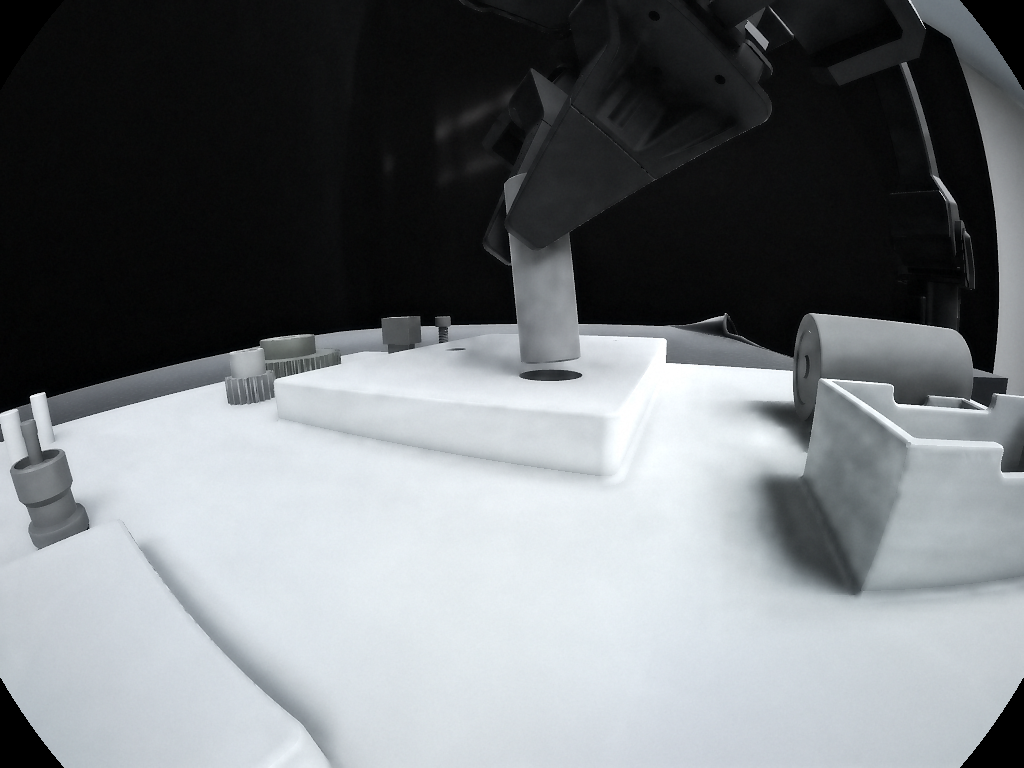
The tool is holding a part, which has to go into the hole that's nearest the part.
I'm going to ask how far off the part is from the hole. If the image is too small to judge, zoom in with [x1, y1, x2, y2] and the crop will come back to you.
[440, 200, 670, 430]
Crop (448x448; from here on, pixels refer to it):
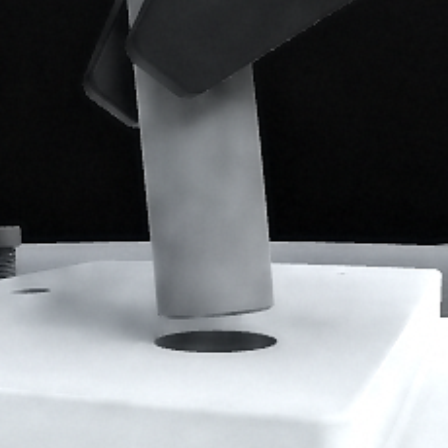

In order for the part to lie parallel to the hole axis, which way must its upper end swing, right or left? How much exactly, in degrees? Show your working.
Leading end at (216, 312)
20 mm back along its center line: (202, 166)
If it were straight, that would be at (213, 164)
The difference has a component of 11.0 px left
At about 7.41 px/mm, that's 11.0 / 7.41 = 1.5 mm
Its upper end leans asin(1.5 / 20) = 4° that way, so its leading end points right
Answer: right, 4°

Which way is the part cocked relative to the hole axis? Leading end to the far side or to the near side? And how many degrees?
near side, 3°

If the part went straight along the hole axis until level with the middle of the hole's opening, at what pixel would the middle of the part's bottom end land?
(216, 340)
